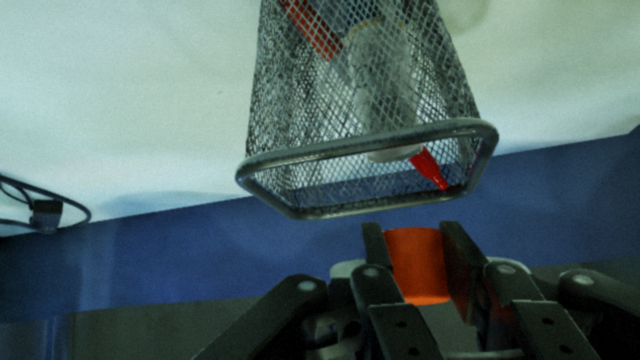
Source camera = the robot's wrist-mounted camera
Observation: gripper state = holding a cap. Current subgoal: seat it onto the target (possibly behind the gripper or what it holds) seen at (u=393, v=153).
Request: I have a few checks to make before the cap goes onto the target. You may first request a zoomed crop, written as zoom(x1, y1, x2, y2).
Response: zoom(260, 90, 530, 360)
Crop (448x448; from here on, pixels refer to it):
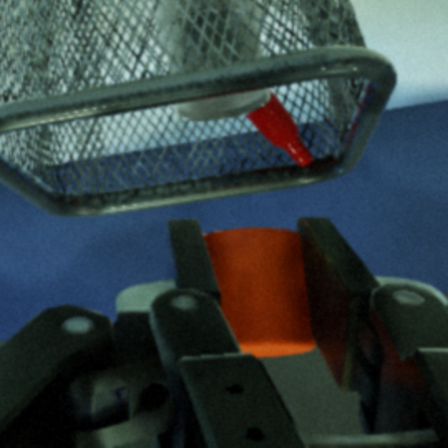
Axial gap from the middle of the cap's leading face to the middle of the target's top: 33 mm
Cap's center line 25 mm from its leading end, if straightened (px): (261, 351)

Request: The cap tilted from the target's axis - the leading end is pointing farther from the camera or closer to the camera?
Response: Farther

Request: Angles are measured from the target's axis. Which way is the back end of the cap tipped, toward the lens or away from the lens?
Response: Toward the lens
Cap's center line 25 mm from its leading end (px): (254, 351)

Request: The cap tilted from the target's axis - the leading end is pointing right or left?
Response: Right
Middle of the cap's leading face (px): (243, 242)

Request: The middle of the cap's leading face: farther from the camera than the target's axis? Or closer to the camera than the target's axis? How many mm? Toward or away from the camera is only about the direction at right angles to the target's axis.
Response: Farther, 4 mm

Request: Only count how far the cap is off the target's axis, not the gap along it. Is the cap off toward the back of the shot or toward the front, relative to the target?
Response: Toward the back
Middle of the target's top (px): (221, 105)
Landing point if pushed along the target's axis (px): (222, 110)
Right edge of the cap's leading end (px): (302, 237)
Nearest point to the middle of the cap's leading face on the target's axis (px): (243, 239)
